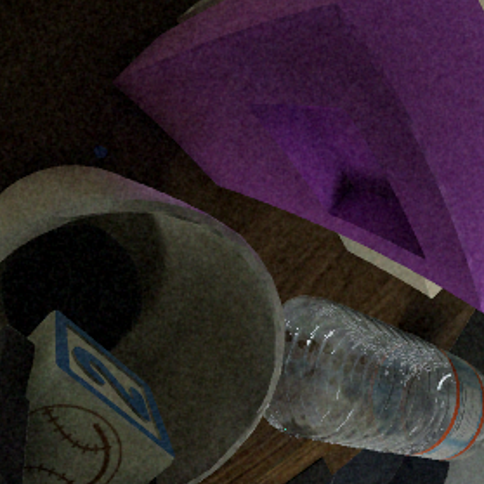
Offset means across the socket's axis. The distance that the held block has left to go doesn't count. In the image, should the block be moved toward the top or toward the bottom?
Bottom
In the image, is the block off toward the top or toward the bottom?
Top
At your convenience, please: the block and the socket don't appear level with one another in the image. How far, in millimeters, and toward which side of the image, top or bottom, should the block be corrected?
Toward the bottom, 2.9 mm
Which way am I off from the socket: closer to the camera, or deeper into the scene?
Closer to the camera.
